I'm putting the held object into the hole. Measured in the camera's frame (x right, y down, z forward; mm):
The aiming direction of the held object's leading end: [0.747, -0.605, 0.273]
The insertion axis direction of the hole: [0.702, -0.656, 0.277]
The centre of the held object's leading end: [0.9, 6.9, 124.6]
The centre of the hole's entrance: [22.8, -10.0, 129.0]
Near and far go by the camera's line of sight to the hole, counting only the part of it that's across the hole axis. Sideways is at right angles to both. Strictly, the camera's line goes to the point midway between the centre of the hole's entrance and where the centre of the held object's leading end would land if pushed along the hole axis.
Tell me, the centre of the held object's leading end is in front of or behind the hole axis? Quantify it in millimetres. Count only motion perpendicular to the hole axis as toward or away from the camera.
3.2 mm behind

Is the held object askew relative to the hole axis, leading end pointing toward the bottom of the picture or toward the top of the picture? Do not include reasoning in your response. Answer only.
Down

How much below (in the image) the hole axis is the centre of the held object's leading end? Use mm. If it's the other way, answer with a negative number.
-2.8
